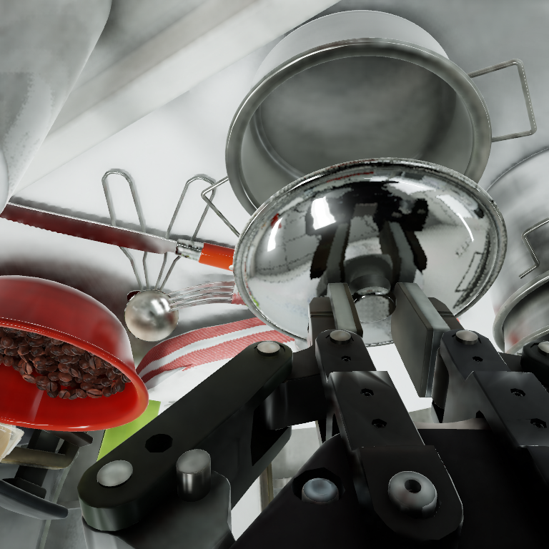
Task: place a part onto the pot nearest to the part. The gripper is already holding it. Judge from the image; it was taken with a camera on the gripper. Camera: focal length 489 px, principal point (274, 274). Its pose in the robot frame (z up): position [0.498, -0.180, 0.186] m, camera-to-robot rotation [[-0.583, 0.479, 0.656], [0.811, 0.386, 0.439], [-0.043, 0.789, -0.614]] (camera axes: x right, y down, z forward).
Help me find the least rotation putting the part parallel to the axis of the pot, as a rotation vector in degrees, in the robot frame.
[-1, 5, 0]
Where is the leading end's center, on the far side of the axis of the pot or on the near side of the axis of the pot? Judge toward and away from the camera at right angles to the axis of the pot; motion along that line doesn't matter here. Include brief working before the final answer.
Leading end at (365, 267), pot at (354, 168)
Gap along the axis ≈ 36.5 mm
Pushed straight on, it lands at (359, 197)
Its miss has a component of 29.3 px to the far side
Scale that way ≈ 1.92 px/mm
Offset = 29.3 / 1.92 = 15.3 mm
Answer: far side
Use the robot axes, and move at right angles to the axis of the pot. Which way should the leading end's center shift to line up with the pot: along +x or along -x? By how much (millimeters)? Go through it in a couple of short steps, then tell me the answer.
Move right ≈ -0.9 mm, along [-0.73, 0.68, 0.00]
Move to the far side ≈ -15.3 mm, along [0.68, 0.73, 0.00]
x: -0.9 × -0.73 + -15.3 × 0.68 = -9.7 mm
Answer: -x, 9.7 mm
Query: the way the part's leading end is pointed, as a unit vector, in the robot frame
[0.09, 0.01, -1.00]
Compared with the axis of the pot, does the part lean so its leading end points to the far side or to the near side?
far side
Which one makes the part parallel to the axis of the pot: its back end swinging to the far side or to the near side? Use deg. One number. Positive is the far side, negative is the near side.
+4
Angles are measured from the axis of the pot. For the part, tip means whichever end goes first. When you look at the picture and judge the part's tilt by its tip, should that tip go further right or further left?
The tip should go further right.
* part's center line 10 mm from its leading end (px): (368, 288)
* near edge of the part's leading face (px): (355, 157)
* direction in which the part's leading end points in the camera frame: [0.00, -0.74, 0.67]
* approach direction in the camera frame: [0.04, -0.79, 0.61]
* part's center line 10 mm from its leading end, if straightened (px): (367, 290)
